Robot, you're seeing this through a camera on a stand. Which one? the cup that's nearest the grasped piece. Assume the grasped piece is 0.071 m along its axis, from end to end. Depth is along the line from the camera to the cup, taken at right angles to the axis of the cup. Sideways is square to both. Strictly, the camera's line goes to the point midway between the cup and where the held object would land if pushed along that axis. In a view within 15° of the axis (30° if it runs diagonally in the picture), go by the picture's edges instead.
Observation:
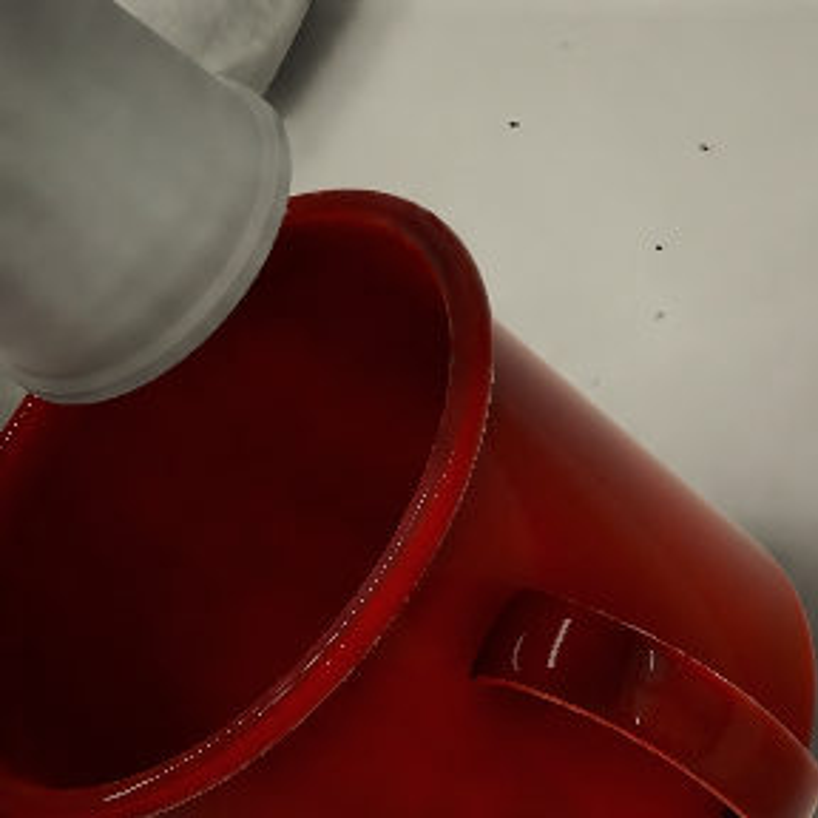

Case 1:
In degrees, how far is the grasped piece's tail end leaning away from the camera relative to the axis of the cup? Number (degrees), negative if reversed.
-3
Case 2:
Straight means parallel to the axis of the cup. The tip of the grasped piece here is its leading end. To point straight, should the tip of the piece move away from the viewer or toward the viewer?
toward
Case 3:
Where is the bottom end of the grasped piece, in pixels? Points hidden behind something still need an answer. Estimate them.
x=145, y=244
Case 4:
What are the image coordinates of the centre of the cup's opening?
x=187, y=493
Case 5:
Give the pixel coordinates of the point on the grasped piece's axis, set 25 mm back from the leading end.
x=11, y=133
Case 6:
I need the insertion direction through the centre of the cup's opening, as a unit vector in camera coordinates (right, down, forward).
[0.59, 0.52, 0.61]
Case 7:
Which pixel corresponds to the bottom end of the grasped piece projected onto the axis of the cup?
x=44, y=381
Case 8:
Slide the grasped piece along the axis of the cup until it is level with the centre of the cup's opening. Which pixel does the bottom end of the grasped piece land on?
x=285, y=360
